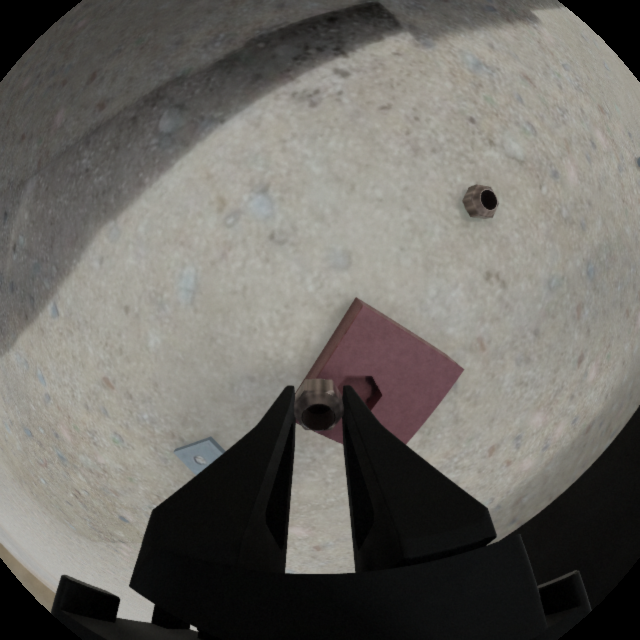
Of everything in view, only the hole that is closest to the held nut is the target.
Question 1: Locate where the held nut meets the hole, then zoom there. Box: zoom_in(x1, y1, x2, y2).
zoom_in(200, 260, 400, 460)
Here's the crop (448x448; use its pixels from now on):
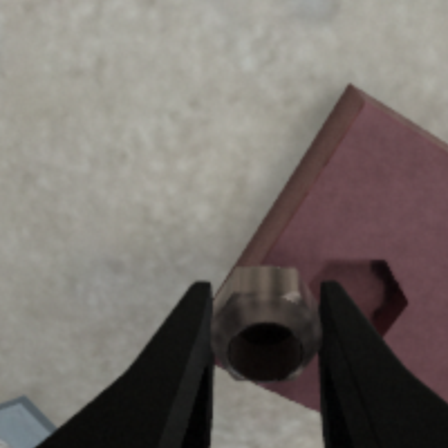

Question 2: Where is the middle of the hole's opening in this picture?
(353, 303)

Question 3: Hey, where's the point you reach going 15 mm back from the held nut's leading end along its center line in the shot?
(265, 351)

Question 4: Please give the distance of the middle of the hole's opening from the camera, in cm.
14.8 cm

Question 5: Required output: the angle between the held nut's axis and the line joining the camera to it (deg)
31°

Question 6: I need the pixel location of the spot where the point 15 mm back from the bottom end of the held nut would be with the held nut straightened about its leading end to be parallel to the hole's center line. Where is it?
(264, 350)

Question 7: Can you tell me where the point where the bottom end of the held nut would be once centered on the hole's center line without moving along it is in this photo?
(367, 359)

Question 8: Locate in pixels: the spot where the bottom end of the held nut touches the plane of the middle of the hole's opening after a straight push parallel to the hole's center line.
(265, 256)

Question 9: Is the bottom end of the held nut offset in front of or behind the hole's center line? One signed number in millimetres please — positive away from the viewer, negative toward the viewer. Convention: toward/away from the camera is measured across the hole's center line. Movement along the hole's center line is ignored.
-15.6

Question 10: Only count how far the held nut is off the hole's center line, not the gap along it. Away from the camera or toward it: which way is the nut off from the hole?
toward
